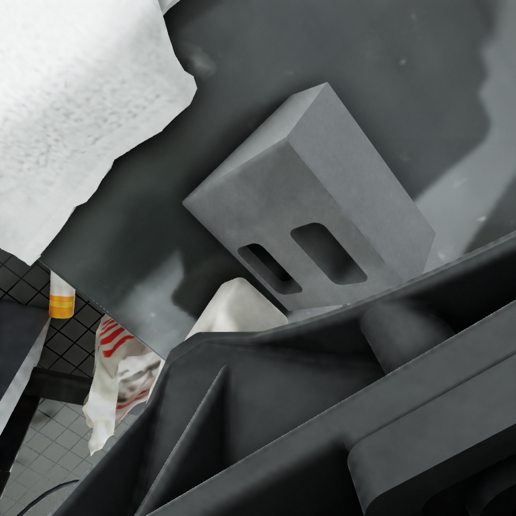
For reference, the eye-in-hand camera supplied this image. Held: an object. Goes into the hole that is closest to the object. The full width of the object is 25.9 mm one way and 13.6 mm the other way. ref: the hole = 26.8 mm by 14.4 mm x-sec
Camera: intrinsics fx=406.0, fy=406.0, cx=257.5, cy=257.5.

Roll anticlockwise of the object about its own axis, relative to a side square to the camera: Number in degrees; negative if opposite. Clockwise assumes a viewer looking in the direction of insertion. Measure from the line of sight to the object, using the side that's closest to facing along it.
-23
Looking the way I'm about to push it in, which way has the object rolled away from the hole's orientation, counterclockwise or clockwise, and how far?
Counterclockwise, 5°.
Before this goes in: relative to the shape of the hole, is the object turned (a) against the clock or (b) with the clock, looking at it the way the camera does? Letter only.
a
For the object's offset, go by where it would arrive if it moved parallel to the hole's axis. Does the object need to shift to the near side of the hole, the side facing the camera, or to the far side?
near
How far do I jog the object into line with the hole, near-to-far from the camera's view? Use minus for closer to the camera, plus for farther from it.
-2 mm
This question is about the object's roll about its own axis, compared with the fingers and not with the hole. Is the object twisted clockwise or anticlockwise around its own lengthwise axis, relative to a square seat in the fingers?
Anticlockwise
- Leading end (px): (258,299)
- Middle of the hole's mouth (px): (269,270)
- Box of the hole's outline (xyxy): [234, 241, 305, 295]
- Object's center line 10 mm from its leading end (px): (244,321)
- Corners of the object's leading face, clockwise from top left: (224,280), (242,273), (292,318), (271,321)
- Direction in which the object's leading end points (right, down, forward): [0.46, -0.72, 0.52]
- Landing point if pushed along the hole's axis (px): (272,275)
